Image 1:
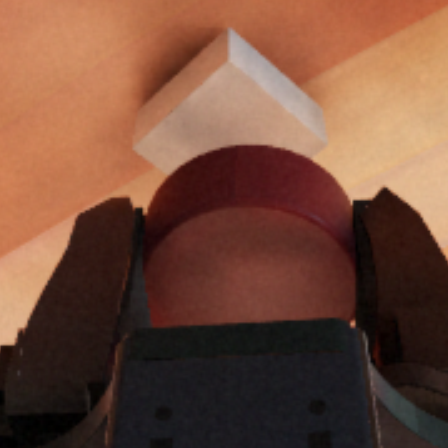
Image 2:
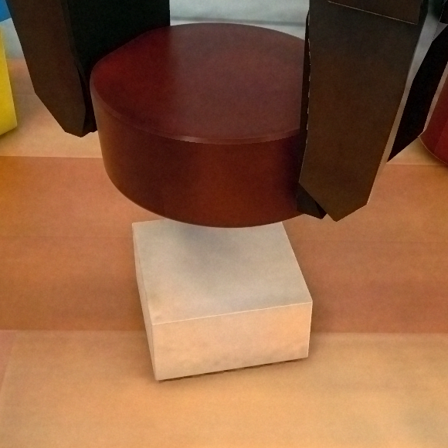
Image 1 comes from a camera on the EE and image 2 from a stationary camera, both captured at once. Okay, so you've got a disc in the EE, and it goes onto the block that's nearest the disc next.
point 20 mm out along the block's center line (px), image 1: x=230, y=203
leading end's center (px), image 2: x=226, y=160
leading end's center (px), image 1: x=250, y=233
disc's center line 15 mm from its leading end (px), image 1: x=250, y=284
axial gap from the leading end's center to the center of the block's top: 26 mm
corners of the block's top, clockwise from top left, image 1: x=129, y=148, x=228, y=57, x=330, y=145, x=230, y=225
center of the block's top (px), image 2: x=218, y=260
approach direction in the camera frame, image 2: [-0.06, 0.76, 0.65]
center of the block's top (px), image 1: x=229, y=146
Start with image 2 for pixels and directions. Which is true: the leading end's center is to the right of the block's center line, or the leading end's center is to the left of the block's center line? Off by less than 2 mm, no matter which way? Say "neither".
neither
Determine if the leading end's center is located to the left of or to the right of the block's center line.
right
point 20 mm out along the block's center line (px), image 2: x=218, y=173
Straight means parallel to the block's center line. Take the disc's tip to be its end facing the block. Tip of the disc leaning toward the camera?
Yes
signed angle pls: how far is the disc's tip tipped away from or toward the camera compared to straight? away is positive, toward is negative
-2°
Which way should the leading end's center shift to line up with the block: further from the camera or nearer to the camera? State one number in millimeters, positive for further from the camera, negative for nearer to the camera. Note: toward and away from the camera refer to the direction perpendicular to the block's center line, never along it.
4
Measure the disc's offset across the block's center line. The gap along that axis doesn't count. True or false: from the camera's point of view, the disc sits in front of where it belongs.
True
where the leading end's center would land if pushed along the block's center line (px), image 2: x=226, y=275
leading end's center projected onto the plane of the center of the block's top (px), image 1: x=247, y=157
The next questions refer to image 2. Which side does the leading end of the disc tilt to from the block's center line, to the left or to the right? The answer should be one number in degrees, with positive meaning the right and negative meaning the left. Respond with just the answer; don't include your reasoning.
-1
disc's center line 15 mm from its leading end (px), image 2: x=228, y=78
